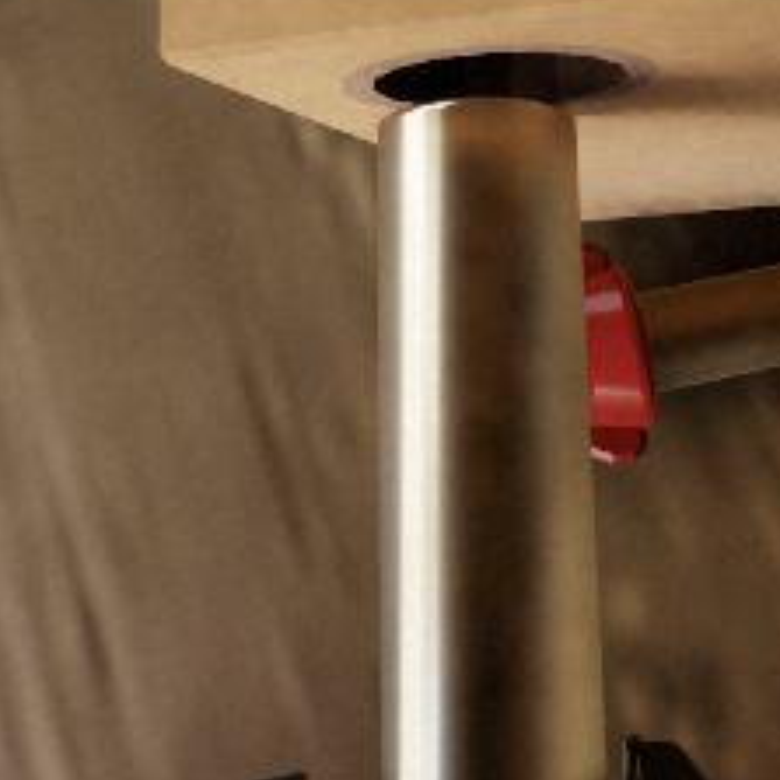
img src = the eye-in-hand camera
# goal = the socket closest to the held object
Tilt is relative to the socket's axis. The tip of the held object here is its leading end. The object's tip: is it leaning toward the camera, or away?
away

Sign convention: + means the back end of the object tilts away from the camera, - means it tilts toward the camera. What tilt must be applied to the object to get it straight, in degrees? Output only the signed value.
+4.1

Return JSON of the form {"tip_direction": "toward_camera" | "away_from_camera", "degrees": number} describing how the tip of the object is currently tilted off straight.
{"tip_direction": "away_from_camera", "degrees": 4.1}

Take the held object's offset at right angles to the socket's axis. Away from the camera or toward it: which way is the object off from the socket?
away

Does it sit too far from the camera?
Yes.

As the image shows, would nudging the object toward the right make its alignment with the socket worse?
No

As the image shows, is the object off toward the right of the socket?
No
